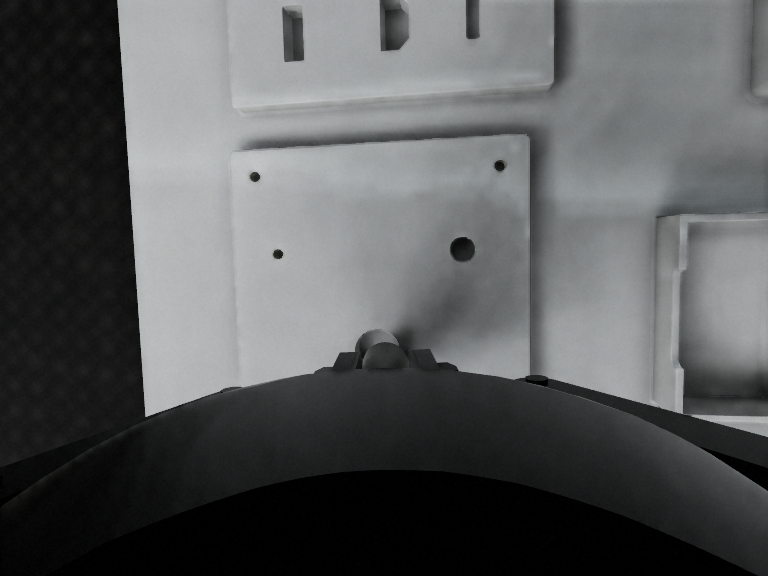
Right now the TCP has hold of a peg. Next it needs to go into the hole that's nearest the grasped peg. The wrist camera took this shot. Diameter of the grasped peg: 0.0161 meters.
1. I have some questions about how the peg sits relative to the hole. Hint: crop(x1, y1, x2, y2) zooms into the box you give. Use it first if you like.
crop(330, 300, 450, 420)
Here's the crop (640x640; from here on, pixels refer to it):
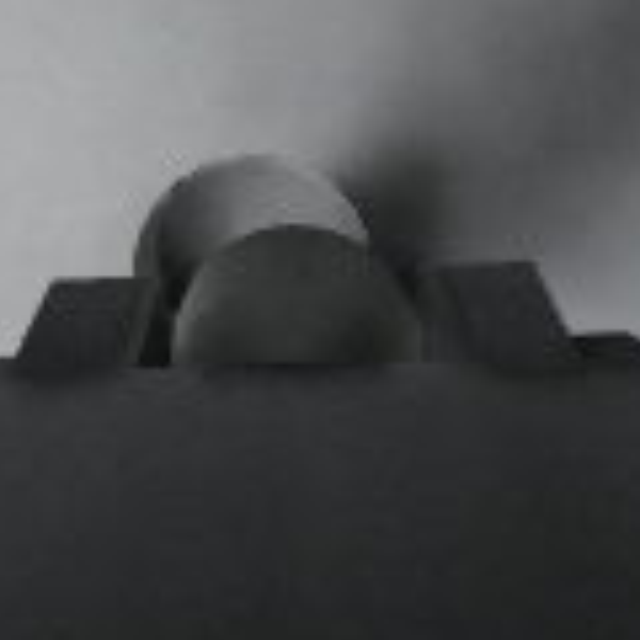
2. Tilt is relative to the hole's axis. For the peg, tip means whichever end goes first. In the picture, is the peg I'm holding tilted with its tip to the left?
Yes
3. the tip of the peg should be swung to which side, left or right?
right
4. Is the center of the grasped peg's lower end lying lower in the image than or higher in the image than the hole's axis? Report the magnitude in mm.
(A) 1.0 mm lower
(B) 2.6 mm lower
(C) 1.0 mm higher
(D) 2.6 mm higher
B
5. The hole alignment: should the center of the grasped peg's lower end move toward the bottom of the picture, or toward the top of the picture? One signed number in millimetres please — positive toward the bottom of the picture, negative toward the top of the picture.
-2.6
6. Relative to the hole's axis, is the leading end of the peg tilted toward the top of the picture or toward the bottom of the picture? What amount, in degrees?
4.2 degrees up
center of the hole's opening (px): [254, 278]
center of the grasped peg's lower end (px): [295, 337]
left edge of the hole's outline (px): [133, 274]
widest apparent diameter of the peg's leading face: 237 px
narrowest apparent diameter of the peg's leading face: 227 px
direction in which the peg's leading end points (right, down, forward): [0.00, -0.16, 0.99]
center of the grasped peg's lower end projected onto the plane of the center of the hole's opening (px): [308, 317]
